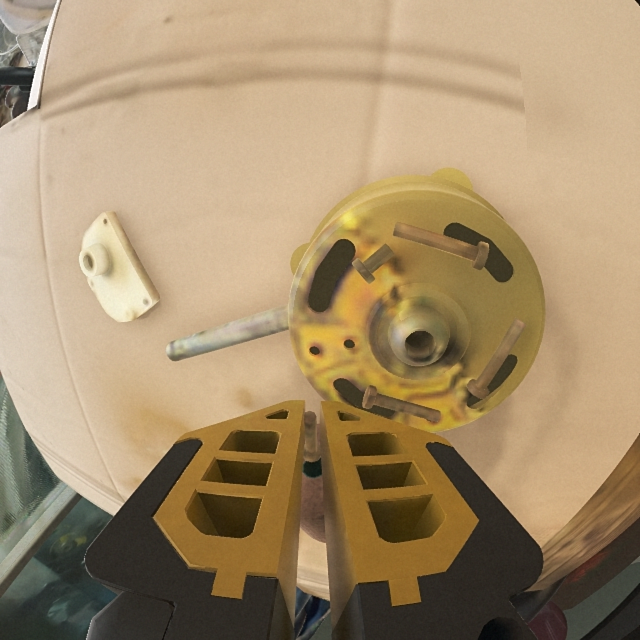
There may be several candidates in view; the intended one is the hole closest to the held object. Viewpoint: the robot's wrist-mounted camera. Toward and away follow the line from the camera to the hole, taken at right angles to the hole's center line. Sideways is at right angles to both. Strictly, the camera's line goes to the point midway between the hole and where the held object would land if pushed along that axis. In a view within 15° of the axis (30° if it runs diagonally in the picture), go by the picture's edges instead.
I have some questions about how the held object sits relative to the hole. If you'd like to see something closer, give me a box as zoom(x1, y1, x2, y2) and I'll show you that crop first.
zoom(240, 370, 360, 490)
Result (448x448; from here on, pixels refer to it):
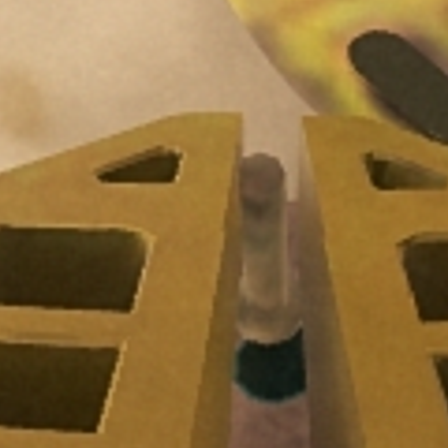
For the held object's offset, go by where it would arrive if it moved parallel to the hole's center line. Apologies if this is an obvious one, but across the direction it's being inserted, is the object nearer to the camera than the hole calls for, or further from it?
further
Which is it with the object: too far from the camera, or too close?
Too far from the camera, 2 mm.
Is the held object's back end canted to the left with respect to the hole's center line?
no
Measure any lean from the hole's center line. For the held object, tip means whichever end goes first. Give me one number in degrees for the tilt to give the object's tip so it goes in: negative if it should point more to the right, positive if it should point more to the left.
-11°
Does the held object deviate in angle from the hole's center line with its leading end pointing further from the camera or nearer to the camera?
further
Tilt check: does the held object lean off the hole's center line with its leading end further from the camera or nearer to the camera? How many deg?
further, 11 degrees
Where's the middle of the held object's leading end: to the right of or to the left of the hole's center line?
right
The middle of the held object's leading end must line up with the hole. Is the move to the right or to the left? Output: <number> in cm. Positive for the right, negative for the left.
-0.2
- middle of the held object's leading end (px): [268, 311]
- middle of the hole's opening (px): [278, 362]
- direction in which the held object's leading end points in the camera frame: [0.00, 0.75, 0.66]
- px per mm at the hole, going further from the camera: 9.2
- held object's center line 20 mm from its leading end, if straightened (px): [197, 186]
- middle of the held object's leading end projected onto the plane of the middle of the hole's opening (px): [282, 336]
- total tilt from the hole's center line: 15 degrees
